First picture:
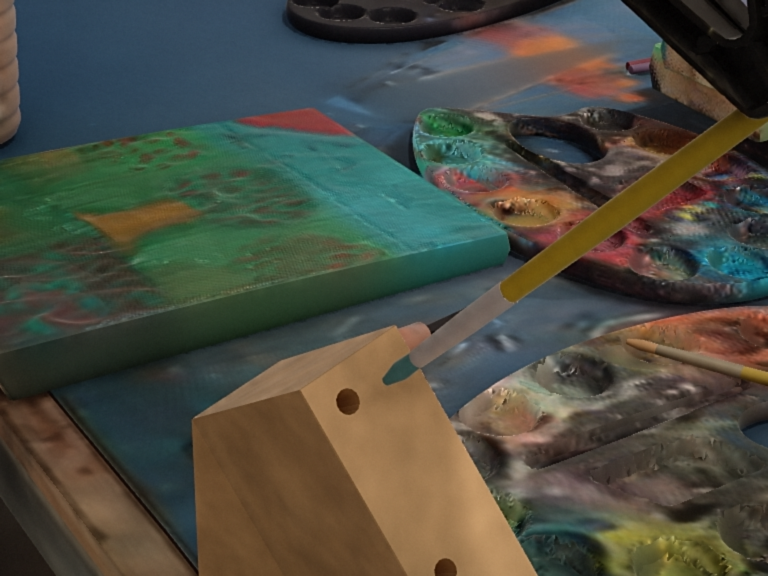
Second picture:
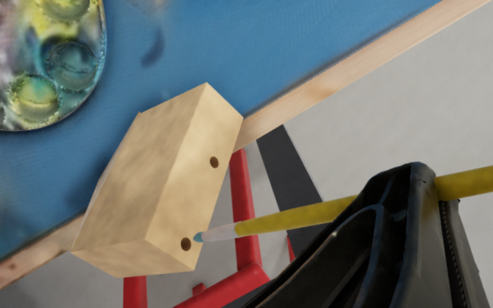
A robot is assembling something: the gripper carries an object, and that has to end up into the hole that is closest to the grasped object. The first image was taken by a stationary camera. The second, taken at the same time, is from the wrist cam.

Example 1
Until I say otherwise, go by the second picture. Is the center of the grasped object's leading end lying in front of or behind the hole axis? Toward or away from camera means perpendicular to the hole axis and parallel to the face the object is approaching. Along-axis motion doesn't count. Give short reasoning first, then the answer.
The second picture: leading end at (195, 238), hole at (186, 244)
The first picture: leading end at (385, 382), hole at (348, 401)
Let g be the gap along the axis, d the offset away from the second picture's camera, and s the offset downward in the second picture
s ≈ -1.9 mm
In the second picture it looks 4.1 mm out along the axis: 0.66 g + 0.75 d + 0.01 s = 4.1
In the first picture it looks 9.1 mm out along the axis: 0.49 g - 0.53 d - 0.69 s = 9.1
Solving: g = 11.2 mm, d = -4.4 mm
Answer: in front

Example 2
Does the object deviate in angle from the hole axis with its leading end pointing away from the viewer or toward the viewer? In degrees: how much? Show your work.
If it were straight, the object would be seen about 42° from end-on
It's seen about 22° from end-on
Its tail end leans 42 - 22 = 20° toward the viewer, so its leading end points away from the viewer
Answer: away, 20 deg

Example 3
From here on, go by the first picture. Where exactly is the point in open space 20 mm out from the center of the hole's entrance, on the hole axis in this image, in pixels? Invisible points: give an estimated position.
(391, 391)

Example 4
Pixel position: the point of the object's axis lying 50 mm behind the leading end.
(528, 278)

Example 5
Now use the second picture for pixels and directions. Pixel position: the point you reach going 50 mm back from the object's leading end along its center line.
(249, 227)

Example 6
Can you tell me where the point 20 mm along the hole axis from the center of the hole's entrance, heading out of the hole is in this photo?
(216, 239)

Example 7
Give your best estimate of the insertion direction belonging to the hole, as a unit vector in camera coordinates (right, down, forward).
[-0.74, 0.22, 0.63]

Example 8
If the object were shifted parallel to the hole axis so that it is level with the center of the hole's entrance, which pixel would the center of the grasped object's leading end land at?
(178, 241)

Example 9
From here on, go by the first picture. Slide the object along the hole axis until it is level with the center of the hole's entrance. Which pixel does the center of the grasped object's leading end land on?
(360, 388)

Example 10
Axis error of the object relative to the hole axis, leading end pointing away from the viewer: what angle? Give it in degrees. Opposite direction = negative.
-13
